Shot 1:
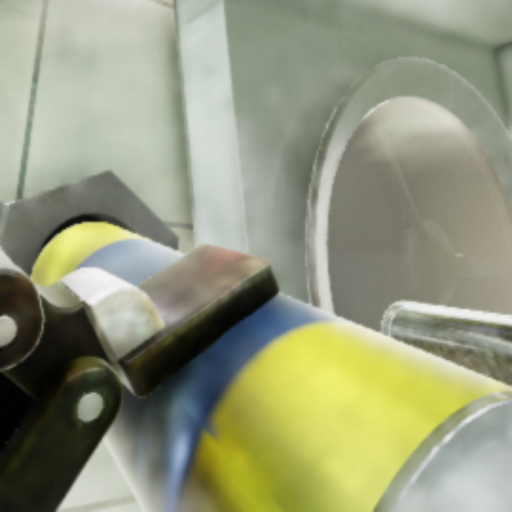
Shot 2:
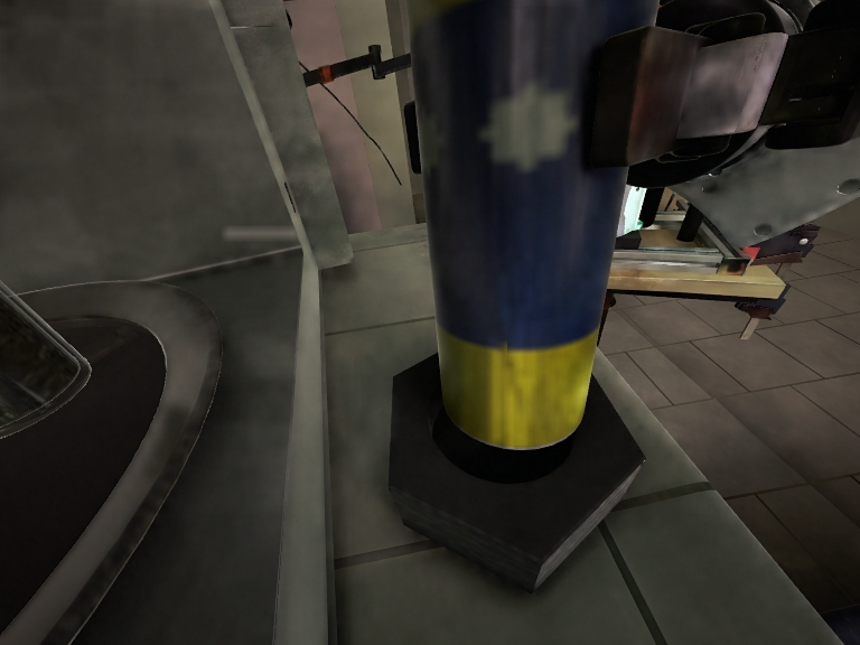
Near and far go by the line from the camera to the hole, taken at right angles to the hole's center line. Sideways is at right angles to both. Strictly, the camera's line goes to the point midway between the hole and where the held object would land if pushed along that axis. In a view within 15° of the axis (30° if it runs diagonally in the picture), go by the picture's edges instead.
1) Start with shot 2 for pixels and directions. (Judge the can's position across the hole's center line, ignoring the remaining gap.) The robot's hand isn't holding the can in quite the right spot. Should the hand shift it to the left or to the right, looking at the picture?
It should shift it to the left.
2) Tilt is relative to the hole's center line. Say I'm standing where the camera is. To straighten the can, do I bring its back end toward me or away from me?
Toward
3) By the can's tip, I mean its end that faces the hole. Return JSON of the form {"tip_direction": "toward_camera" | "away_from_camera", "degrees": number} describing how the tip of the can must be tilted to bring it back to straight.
{"tip_direction": "away_from_camera", "degrees": 11}
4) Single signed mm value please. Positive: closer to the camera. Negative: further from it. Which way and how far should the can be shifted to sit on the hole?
3.5
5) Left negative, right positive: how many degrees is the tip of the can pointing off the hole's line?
2°
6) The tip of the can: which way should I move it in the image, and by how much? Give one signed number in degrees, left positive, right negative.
2°
